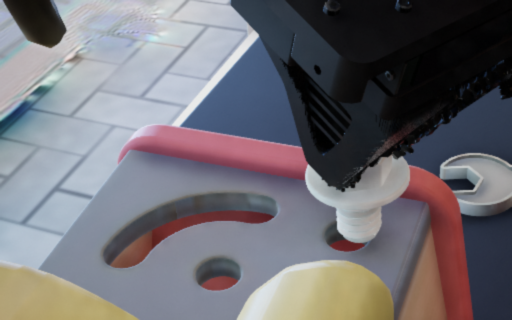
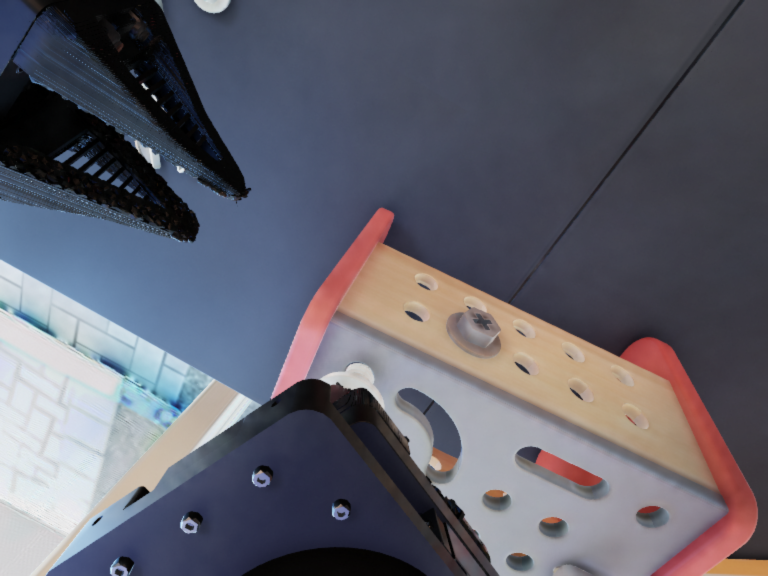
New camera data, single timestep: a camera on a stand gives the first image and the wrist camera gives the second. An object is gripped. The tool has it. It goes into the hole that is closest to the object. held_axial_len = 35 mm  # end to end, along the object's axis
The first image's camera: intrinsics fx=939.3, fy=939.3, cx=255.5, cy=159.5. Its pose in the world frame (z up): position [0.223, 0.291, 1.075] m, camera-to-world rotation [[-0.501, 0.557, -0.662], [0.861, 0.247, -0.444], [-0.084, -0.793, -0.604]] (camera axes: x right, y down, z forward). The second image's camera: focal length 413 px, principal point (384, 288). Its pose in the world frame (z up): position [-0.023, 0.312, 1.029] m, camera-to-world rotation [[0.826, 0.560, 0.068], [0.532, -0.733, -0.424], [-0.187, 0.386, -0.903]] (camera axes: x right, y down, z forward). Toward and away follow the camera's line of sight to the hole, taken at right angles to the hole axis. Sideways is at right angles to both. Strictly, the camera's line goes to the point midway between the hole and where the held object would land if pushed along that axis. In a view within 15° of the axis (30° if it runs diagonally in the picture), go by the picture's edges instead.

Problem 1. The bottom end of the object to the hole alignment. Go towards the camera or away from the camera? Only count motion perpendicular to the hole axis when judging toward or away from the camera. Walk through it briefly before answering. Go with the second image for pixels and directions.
The second image: leading end at (360, 372), hole at (358, 375)
The first image: leading end at (359, 230), hole at (347, 235)
Let g be the gap along the axis, d the offset away from the second image's camera, and s the offset to the right in the second image
s ≈ 0.4 mm
In the second image it looks -1.4 mm out along the axis: 0.61 g + 0.79 d = -1.4
In the first image it looks 4.3 mm across the axis (right is positive): -0.97 d - 0.25 s = 4.3
Solving: g = 3.6 mm, d = -4.5 mm
Answer: Away
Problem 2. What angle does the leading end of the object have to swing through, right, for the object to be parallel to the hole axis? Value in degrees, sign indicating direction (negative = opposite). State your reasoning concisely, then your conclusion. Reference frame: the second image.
Leading end at (360, 372)
10 mm back along its center line: (354, 384)
If it were straight, that would be at (355, 384)
The difference has a component of 0.3 px left
At about 2.06 px/mm, that's 0.3 / 2.06 = 0.1 mm
Its tail end leans asin(0.1 / 10) = 1° that way, so its leading end points right
Answer: -1
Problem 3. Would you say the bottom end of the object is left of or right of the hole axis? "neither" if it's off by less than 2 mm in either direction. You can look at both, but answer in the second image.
neither
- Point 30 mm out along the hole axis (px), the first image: (344, 167)
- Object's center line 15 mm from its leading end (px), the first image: (358, 196)
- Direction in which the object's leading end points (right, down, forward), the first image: [0.09, 0.80, 0.59]
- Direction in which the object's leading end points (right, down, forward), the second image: [0.20, -0.39, 0.90]
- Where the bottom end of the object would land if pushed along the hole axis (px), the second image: (361, 368)
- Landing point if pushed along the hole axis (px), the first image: (359, 238)
